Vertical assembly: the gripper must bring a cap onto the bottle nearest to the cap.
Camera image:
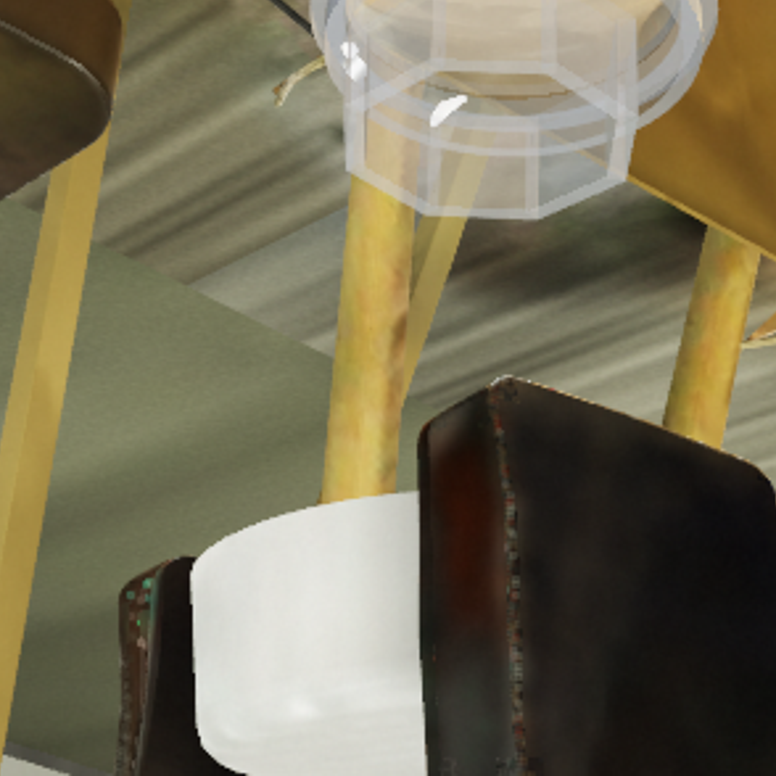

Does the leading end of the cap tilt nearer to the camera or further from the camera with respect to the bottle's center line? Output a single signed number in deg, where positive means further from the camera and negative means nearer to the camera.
-5

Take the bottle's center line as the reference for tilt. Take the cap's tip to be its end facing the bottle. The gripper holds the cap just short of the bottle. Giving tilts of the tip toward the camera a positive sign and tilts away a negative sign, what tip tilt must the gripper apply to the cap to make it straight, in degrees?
-5°

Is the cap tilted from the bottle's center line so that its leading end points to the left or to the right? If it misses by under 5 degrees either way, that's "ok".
left
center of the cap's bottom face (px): (400, 560)
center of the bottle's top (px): (488, 144)
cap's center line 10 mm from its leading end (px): (421, 719)
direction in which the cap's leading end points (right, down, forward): [-0.08, -0.88, 0.46]
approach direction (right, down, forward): [0.10, -0.85, 0.52]
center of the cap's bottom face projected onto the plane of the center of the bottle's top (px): (420, 140)
